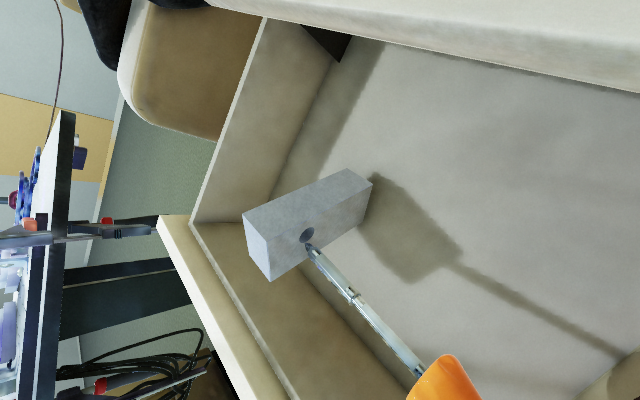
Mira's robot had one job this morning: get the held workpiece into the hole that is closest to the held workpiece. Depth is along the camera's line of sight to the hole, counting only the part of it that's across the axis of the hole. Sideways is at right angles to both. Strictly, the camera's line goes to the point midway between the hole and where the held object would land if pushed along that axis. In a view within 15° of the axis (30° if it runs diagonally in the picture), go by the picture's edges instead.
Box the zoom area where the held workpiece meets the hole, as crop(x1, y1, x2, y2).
crop(250, 200, 350, 300)
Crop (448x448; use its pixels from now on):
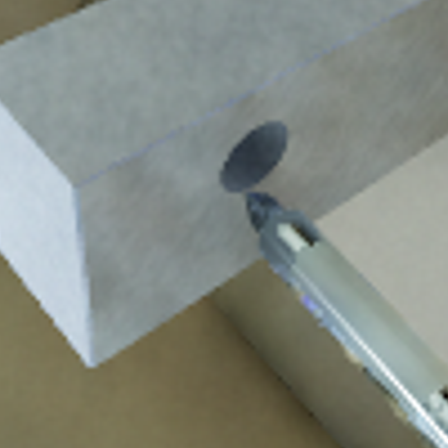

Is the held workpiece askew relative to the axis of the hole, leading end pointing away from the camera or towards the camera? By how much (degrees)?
12° away

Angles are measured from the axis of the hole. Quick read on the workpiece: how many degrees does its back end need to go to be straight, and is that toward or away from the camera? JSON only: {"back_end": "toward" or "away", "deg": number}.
{"back_end": "away", "deg": 12}

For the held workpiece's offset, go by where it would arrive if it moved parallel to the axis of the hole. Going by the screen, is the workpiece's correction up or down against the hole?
The correction is up on the screen.

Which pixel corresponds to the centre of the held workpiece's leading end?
(246,193)

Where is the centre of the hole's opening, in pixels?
(255,157)

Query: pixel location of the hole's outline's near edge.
(239,141)

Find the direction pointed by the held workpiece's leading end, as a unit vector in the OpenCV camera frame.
[-0.55, -0.43, 0.72]

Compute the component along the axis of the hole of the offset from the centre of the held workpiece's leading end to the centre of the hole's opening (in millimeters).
2.6

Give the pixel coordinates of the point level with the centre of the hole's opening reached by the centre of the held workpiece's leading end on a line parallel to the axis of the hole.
(236,183)
